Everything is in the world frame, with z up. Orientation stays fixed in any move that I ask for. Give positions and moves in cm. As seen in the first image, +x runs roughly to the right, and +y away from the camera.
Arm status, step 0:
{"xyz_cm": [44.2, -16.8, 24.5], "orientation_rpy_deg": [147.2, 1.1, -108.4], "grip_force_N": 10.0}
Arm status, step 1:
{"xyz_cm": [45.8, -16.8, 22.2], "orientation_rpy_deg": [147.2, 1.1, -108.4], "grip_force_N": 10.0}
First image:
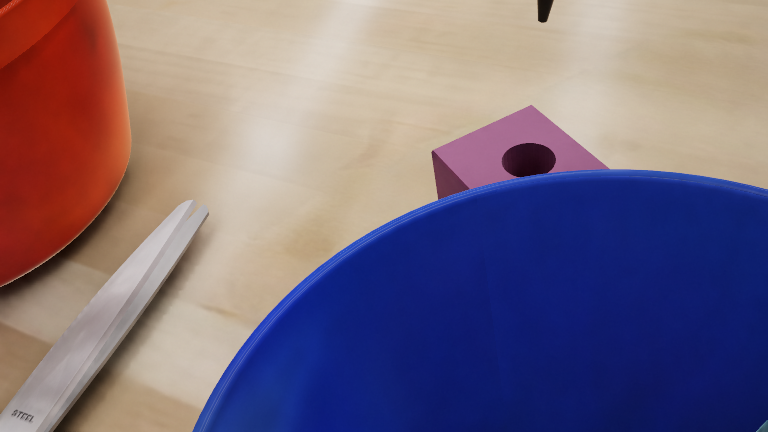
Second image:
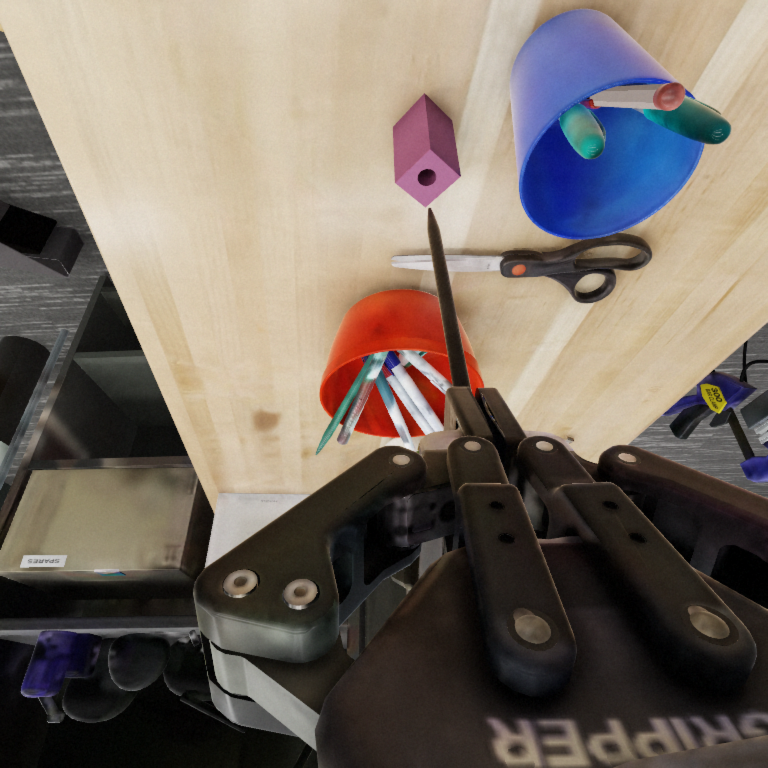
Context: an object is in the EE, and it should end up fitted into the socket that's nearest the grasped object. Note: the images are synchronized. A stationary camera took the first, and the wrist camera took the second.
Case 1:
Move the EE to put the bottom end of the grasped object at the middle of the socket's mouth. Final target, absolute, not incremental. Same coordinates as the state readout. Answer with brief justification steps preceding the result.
Now at [45.8, -16.8, 22.2]
Move by [-0.3, 0.0, -3.1]
x: 45.8 - 0.3 = 45.5
y: -16.8 + 0.0 = -16.8
z: 22.2 - 3.1 = 19.1
=> [45.5, -16.8, 19.1]
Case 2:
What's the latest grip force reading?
10.0 N
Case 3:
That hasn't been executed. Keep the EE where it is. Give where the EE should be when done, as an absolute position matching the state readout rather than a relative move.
[45.8, -16.8, 22.2]
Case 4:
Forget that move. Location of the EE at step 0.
[44.2, -16.8, 24.5]
